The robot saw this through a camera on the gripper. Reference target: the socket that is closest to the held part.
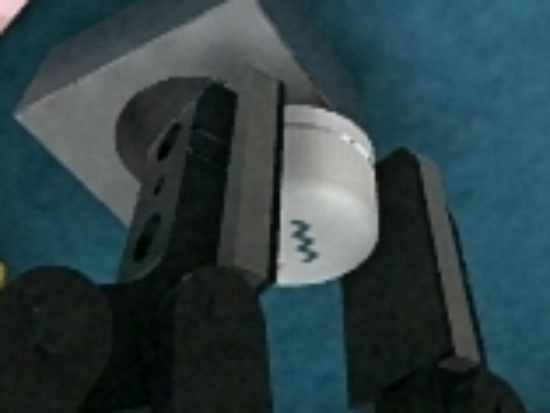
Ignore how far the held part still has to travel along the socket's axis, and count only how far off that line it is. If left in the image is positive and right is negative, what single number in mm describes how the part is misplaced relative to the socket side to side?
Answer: -19 mm
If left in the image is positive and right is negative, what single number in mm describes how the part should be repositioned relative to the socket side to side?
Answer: +19 mm
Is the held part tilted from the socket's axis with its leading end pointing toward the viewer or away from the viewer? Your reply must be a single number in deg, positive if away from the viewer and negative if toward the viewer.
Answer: -9
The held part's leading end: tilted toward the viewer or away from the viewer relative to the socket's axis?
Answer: Toward
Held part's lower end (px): (293,159)
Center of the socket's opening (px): (198,142)
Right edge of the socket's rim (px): (280,147)
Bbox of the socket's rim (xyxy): [114, 75, 280, 201]
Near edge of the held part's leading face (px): (301,105)
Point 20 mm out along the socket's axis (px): (182,226)
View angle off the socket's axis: 43°
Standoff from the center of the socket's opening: 6 mm
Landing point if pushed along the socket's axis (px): (293,139)
